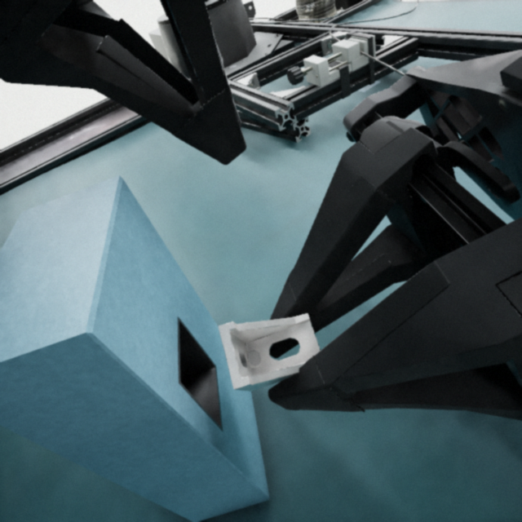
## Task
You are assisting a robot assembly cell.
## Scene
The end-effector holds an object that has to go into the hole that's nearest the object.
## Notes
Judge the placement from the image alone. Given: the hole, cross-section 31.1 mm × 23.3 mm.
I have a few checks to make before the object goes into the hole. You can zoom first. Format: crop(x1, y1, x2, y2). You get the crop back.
crop(90, 260, 310, 480)
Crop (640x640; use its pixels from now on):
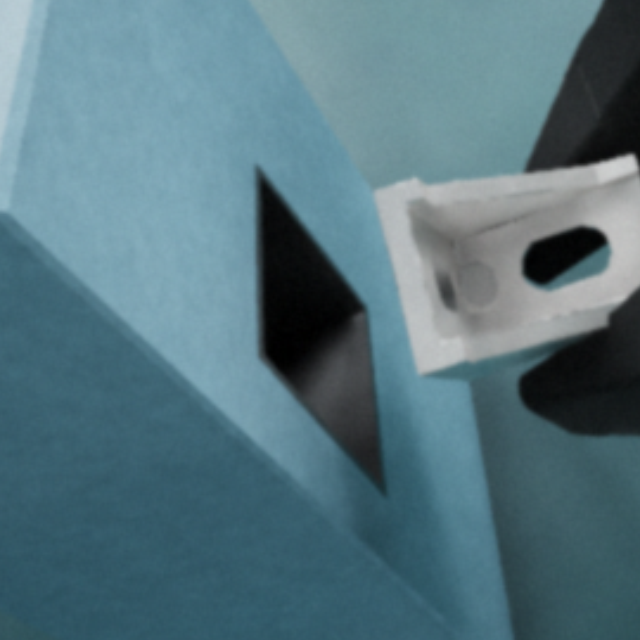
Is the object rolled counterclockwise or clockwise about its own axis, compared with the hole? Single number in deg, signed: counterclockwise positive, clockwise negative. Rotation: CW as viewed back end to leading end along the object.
27
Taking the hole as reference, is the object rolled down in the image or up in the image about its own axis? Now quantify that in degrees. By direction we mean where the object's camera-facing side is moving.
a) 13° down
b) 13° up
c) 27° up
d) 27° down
d
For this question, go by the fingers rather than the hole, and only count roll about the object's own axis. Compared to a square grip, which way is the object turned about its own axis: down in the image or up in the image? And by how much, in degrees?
down, 26°
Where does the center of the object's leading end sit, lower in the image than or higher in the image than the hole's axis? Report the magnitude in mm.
higher, 1 mm
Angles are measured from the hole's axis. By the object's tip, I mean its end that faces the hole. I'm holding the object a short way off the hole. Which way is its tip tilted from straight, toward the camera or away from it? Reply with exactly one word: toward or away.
toward
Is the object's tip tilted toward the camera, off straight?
Yes.
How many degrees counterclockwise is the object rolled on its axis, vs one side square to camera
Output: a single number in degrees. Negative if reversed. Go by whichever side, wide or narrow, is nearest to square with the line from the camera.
-7
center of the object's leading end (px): (422, 292)
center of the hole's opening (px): (322, 330)
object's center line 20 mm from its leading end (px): (594, 237)
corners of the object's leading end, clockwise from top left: (370, 186), (424, 222), (466, 382), (420, 383)
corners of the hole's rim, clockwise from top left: (260, 170), (364, 309), (382, 485), (264, 360)
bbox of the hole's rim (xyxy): [260, 170, 382, 485]
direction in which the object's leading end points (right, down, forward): [-0.95, 0.31, 0.03]
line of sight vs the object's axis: 80°
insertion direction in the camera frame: [-0.94, 0.33, 0.06]
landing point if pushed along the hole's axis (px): (321, 325)
